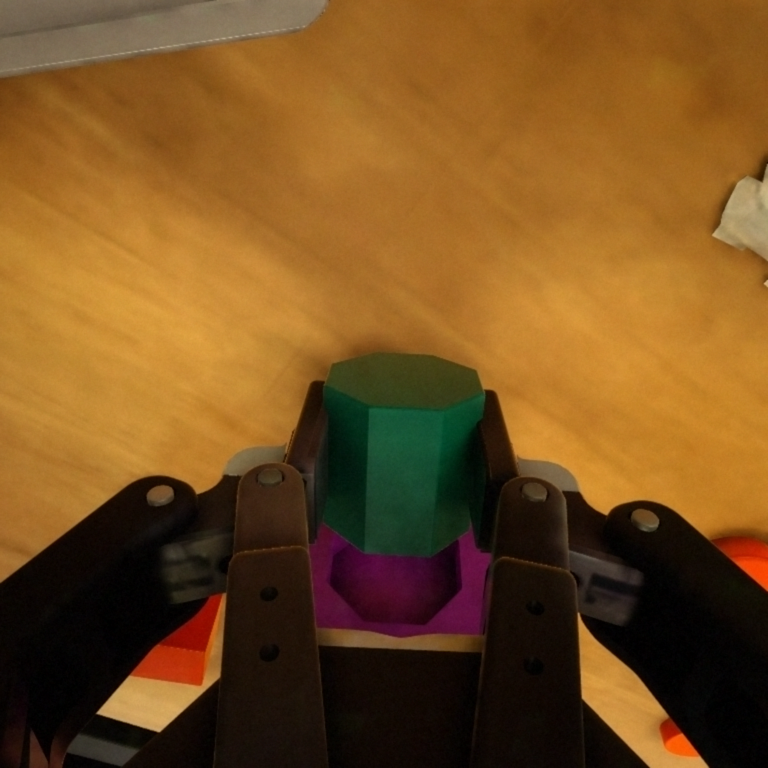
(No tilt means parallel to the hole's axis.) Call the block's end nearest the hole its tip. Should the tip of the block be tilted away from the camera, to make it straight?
Yes
